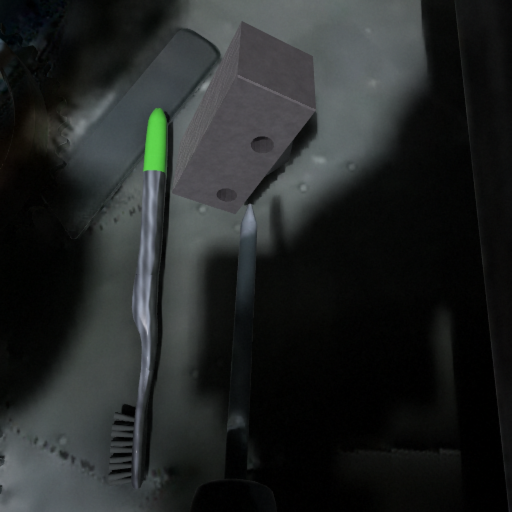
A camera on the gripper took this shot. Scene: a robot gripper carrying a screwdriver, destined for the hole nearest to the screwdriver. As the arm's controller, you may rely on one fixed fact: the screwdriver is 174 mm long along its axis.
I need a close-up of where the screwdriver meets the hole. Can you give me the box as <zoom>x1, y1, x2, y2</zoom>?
<zoom>130, 50, 340, 260</zoom>
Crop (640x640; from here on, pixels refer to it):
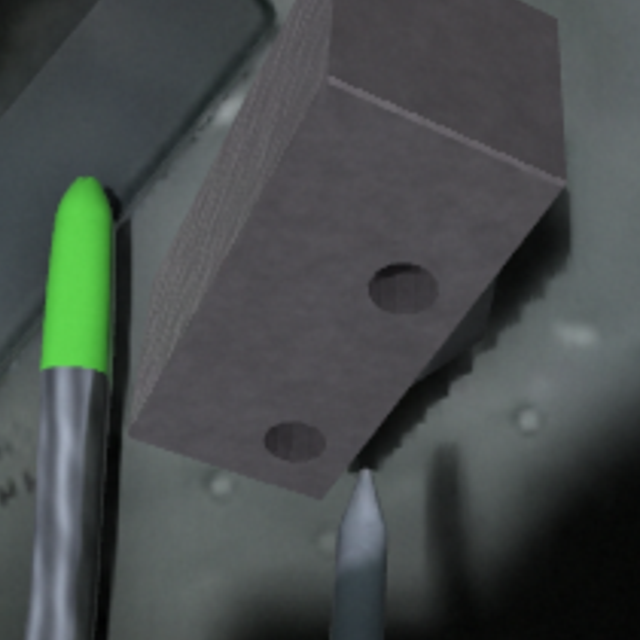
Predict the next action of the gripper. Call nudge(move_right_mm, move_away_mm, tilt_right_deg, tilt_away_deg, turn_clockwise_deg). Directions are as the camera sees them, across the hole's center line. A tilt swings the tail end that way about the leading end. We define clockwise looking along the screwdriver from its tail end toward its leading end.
nudge(3.3, 0.7, 0, 0, 0)
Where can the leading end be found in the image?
[365, 472]
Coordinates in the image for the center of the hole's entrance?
[403, 289]
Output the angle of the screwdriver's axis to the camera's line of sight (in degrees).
51 degrees
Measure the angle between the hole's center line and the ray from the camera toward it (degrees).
44 degrees
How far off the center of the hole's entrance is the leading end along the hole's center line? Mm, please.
27.3 mm
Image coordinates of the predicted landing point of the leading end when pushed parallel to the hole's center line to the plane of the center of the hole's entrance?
[374, 283]
